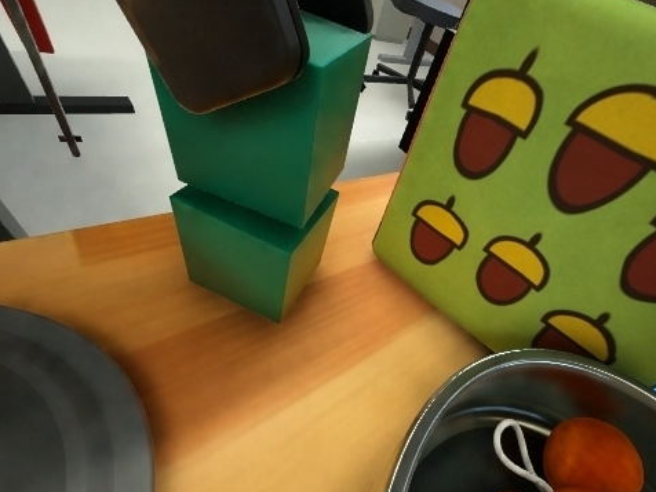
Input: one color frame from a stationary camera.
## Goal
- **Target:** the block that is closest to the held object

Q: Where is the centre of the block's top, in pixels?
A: (264, 193)
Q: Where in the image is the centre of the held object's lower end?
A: (271, 174)
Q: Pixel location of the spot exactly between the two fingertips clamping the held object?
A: (288, 72)
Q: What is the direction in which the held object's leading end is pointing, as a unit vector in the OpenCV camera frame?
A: [-0.22, 0.59, 0.77]
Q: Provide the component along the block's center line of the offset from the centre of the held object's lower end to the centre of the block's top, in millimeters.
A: 2.7
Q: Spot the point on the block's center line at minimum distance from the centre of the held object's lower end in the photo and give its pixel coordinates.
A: (265, 183)
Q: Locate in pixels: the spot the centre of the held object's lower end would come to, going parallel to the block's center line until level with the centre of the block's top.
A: (270, 184)
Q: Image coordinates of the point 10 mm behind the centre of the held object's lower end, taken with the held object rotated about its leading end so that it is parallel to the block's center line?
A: (273, 133)
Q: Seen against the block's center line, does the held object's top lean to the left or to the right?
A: Left
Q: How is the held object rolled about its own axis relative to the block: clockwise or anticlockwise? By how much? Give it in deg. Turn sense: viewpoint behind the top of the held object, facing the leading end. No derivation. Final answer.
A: 3 degrees anticlockwise
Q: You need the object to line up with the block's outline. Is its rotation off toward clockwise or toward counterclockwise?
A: It's off toward counterclockwise.
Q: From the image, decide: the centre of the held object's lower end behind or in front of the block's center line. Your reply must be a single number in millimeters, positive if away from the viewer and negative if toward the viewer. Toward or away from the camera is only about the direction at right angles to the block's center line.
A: 4.2
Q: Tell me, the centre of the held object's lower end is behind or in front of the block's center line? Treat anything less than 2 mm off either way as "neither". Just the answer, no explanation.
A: Behind
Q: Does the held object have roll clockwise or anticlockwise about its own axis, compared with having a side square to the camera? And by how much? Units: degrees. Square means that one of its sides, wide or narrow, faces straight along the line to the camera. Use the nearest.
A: 26 degrees clockwise
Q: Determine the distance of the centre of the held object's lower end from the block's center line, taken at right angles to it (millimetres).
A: 4.3
